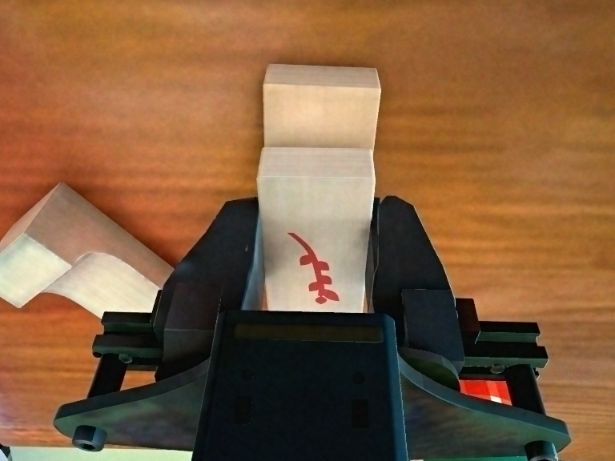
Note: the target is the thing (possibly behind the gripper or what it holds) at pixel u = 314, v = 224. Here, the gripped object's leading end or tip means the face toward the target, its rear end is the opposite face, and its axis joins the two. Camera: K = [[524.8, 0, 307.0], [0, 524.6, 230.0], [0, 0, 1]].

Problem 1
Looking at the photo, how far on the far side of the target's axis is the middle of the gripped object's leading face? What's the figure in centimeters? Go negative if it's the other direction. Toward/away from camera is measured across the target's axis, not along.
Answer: 0.0
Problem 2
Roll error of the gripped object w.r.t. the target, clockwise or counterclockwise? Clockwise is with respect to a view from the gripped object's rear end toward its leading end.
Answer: counterclockwise
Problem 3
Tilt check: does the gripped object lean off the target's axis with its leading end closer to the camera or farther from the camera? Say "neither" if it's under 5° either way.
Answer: neither
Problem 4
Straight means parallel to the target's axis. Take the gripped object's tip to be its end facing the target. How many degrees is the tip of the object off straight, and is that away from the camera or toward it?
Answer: 3.3°, toward the camera
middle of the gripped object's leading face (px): [316, 232]
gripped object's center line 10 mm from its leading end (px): [315, 254]
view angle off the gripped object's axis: 41.3°
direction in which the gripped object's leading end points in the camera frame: [0.03, -0.66, 0.75]
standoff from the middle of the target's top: 0.4 cm
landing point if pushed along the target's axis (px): [316, 224]
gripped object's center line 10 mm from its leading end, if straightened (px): [315, 253]
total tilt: 3.3°
